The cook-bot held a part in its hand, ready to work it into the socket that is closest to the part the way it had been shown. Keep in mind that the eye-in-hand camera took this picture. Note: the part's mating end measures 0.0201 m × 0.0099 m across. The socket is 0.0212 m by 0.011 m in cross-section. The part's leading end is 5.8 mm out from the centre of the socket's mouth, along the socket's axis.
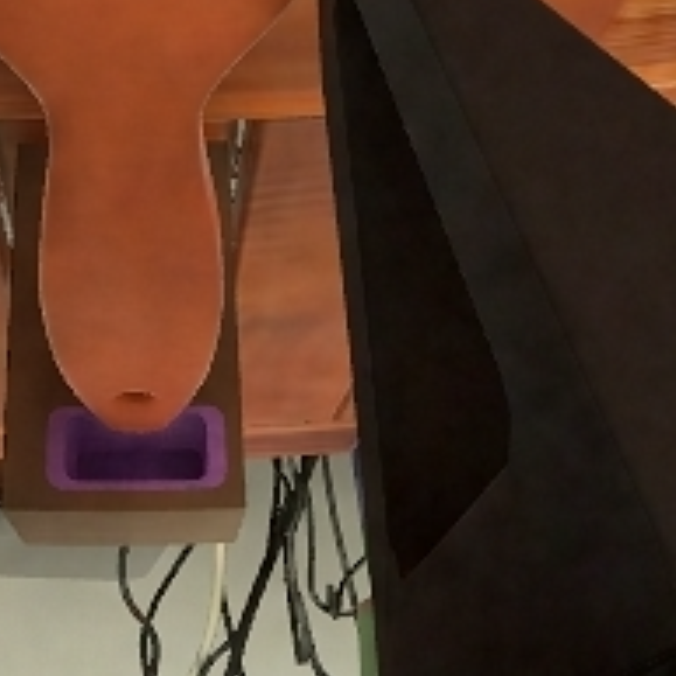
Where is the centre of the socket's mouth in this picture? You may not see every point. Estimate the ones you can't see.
[136, 448]
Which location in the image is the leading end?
[137, 413]
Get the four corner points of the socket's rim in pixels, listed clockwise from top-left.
[65, 415], [206, 413], [208, 479], [64, 481]
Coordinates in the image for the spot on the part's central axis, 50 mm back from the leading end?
[130, 257]
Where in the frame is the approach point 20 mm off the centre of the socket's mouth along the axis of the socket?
[133, 418]
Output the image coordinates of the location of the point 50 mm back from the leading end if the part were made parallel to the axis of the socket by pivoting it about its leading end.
[128, 313]
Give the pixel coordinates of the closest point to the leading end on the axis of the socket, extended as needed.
[135, 440]
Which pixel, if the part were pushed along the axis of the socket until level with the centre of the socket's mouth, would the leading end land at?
[138, 422]
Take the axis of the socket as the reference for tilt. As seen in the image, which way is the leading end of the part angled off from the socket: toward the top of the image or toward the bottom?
bottom
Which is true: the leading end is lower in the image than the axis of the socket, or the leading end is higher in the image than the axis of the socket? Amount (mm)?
Higher, 4.3 mm
